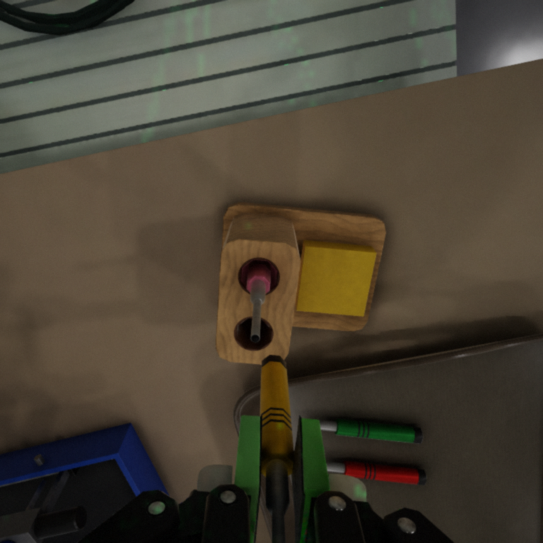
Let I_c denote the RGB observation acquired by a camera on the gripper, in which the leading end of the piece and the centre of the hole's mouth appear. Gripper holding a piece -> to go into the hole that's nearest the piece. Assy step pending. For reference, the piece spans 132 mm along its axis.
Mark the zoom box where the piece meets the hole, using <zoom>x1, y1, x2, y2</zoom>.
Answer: <zoom>160, 290, 340, 470</zoom>
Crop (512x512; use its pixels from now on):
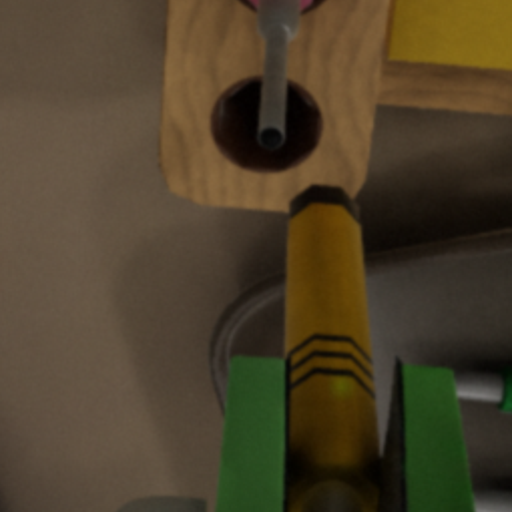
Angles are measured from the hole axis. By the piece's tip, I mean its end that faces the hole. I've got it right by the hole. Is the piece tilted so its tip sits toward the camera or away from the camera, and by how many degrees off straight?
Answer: Tip away from the camera, 5°
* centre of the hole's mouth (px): [266, 125]
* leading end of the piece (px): [322, 213]
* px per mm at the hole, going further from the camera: 4.0
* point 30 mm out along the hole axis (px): [260, 204]
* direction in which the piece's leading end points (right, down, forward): [-0.01, -0.29, 0.96]
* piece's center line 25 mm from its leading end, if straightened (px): [324, 298]
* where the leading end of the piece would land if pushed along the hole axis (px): [321, 124]
